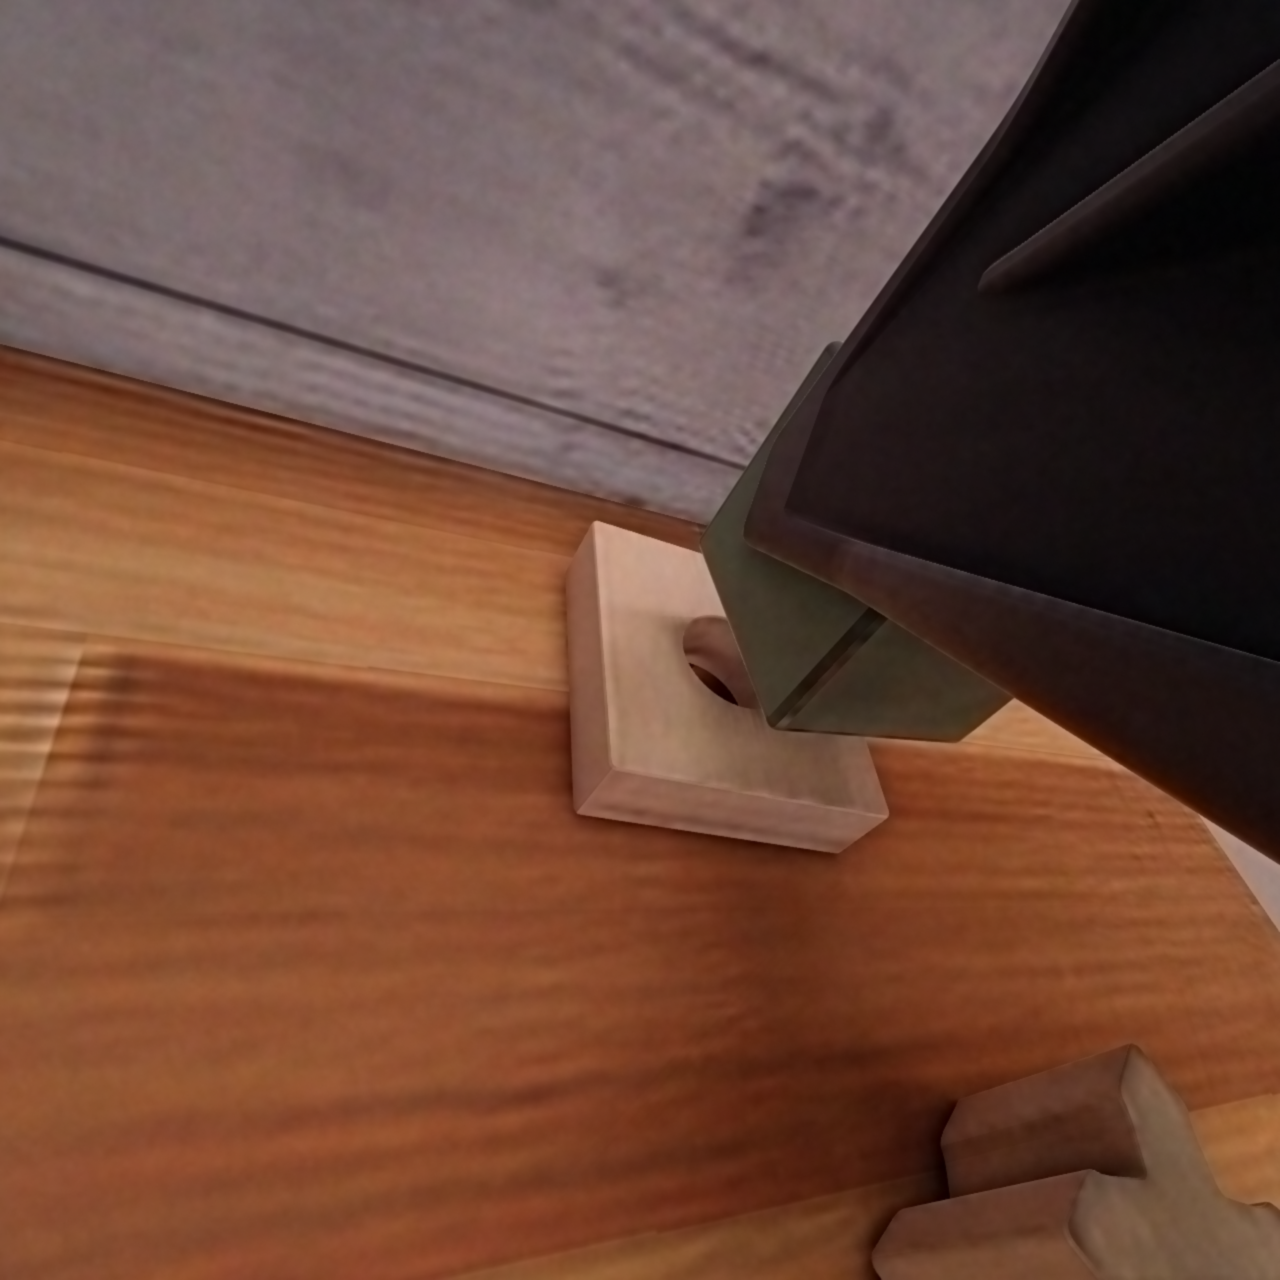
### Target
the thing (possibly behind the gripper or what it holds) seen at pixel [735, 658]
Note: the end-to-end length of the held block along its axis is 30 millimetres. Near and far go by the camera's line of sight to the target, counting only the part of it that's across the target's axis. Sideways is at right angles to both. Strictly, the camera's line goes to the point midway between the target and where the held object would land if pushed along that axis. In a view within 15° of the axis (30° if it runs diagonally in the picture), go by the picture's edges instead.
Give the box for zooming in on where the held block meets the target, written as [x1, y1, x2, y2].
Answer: [560, 360, 1230, 1030]
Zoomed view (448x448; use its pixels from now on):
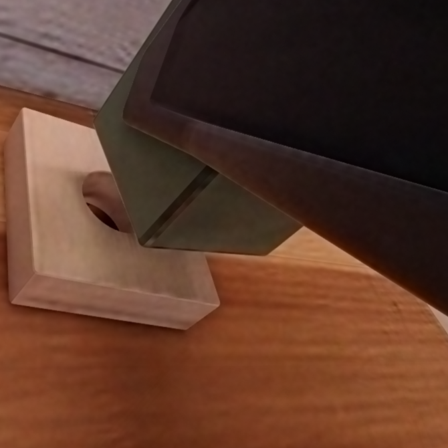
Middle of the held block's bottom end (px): (175, 189)
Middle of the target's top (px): (117, 199)
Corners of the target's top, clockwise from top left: (21, 105), (172, 151), (224, 305), (35, 272)
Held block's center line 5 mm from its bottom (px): (192, 171)
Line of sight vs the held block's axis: 57.6°
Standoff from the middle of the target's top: 15 mm
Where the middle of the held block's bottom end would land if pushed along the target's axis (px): (132, 234)

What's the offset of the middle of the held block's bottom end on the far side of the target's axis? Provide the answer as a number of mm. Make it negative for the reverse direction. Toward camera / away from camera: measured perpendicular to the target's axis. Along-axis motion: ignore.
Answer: -5

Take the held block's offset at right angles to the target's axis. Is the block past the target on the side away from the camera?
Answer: No

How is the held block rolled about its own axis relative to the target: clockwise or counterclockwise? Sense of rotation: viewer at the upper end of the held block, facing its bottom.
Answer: Counterclockwise

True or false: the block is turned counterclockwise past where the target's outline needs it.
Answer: True
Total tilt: 0.9°
